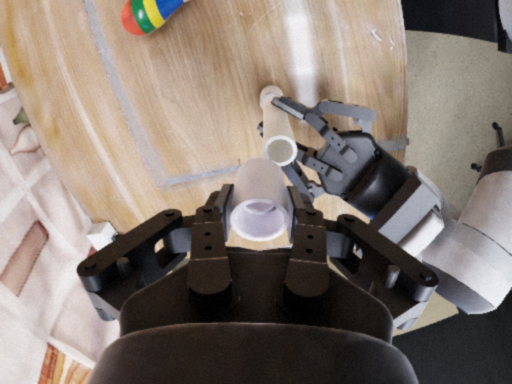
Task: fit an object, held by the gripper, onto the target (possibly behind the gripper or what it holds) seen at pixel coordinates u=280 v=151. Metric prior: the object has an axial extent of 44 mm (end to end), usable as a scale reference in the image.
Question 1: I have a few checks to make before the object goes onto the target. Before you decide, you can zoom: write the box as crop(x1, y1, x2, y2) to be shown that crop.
crop(170, 120, 300, 250)
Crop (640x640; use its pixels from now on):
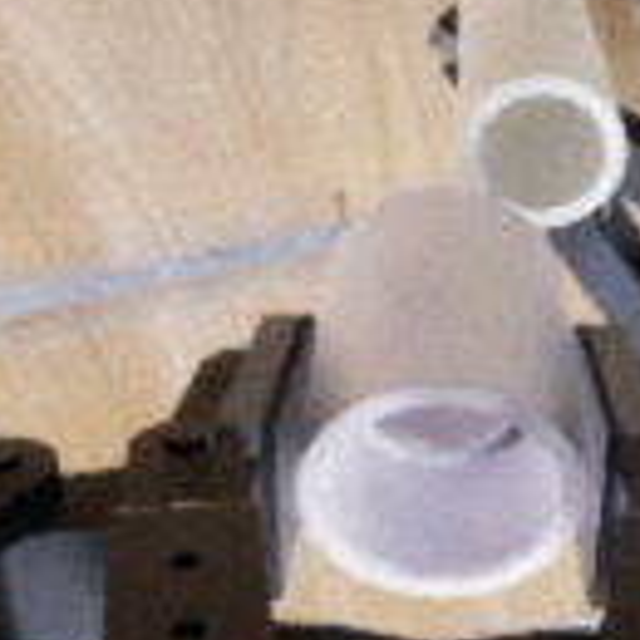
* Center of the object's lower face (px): (443, 288)
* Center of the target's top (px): (542, 155)
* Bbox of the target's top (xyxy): [458, 78, 625, 227]
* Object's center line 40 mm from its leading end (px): (440, 479)
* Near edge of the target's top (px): (539, 76)
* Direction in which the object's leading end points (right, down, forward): [0.02, -0.60, 0.80]
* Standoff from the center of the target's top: 25.3 mm
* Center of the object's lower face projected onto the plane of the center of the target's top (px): (445, 204)
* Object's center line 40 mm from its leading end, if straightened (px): (438, 475)
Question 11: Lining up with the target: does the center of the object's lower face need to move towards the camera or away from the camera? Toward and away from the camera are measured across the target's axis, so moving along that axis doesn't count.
Towards
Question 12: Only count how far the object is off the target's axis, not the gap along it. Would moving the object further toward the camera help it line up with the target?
Yes
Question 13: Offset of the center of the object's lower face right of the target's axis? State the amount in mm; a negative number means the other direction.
-15.9
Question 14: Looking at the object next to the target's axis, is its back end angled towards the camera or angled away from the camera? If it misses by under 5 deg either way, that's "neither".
neither
